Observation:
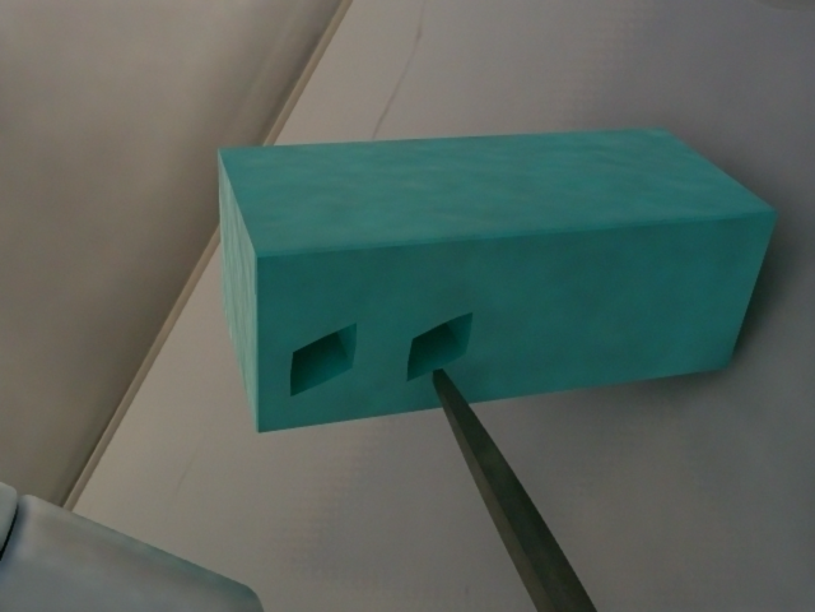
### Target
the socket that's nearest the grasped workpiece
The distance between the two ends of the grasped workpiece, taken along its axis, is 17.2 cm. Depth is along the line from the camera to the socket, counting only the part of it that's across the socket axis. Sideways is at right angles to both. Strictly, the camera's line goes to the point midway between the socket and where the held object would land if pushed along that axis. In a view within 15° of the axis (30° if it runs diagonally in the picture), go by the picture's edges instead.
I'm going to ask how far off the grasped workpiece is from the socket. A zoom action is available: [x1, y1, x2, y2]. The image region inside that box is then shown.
[300, 250, 600, 550]
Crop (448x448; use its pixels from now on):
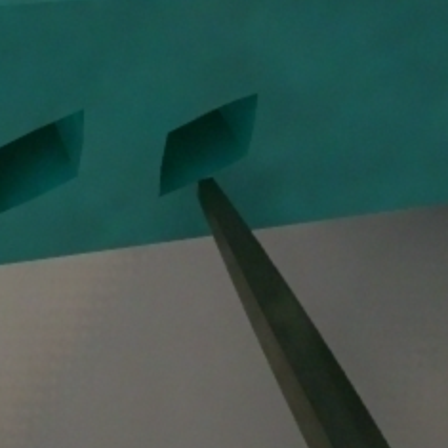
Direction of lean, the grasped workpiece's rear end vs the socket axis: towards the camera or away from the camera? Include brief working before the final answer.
Leading end at (202, 183)
20 mm back along its center line: (283, 331)
If it were straight, that would be at (278, 320)
The difference has a component of 12.8 px away from the camera
At about 7.77 px/mm, that's 12.8 / 7.77 = 1.6 mm
Its rear end leans asin(1.6 / 20) = 5° that way, so its leading end points towards the camera
So: Away
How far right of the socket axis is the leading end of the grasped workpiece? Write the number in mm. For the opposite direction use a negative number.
-2.3
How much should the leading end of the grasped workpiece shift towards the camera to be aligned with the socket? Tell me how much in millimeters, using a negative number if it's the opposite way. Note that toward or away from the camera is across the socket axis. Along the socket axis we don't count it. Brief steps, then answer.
Leading end at (202, 183), socket at (207, 144)
Gap along the axis ≈ 0.9 mm
Pushed straight in, it lands at (199, 178)
Its miss has a component of 25.1 px away from the camera
Scale that way ≈ 7.72 px/mm
Offset = 25.1 / 7.72 = 3.3 mm
So: 3.3
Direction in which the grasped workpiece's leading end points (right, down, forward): [-0.33, -0.59, 0.74]
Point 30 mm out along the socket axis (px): (332, 357)
